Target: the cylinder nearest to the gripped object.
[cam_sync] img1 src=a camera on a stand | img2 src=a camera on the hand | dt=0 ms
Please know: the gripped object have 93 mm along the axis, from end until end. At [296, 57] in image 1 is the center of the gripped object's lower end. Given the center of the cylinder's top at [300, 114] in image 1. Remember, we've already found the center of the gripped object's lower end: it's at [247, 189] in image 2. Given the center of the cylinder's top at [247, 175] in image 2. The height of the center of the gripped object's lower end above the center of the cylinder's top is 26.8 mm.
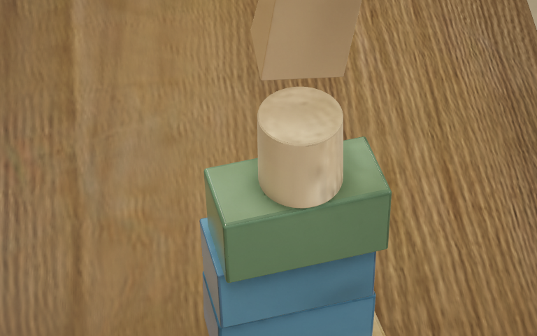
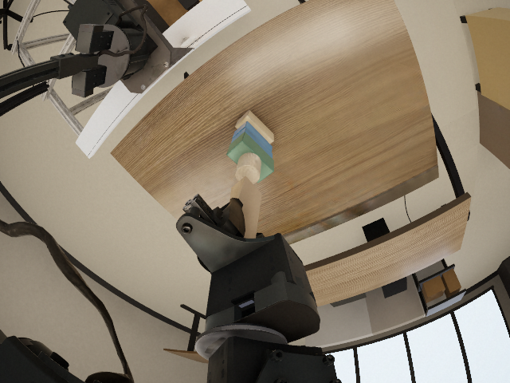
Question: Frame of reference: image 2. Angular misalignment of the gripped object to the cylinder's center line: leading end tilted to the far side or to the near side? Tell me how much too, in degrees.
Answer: 13° to the far side
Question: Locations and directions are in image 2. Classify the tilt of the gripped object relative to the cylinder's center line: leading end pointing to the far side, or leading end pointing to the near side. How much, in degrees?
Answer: 13° to the far side
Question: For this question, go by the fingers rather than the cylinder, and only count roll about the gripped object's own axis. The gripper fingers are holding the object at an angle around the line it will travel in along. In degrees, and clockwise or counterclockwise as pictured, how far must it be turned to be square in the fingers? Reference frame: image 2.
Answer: 6 degrees, clockwise
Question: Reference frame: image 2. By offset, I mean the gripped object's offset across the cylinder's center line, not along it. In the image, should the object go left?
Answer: Yes
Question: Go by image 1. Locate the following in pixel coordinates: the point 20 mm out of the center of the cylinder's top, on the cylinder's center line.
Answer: [299, 69]
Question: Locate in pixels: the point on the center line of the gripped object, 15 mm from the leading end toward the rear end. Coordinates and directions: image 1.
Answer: [304, 26]
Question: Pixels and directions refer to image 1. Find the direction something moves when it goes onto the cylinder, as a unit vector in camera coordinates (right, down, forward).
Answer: [0.02, 0.71, 0.71]
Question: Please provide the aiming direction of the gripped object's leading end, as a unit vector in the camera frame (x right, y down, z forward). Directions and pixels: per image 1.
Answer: [-0.16, 0.59, 0.79]
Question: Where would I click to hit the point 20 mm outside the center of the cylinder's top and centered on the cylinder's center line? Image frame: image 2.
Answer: [245, 186]
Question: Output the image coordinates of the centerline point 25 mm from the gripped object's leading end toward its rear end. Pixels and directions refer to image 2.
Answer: [246, 200]
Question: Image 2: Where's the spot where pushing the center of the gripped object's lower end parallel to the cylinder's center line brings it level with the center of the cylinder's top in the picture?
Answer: [249, 176]
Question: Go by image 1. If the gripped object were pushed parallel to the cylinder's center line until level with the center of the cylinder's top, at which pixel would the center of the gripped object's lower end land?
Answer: [296, 117]
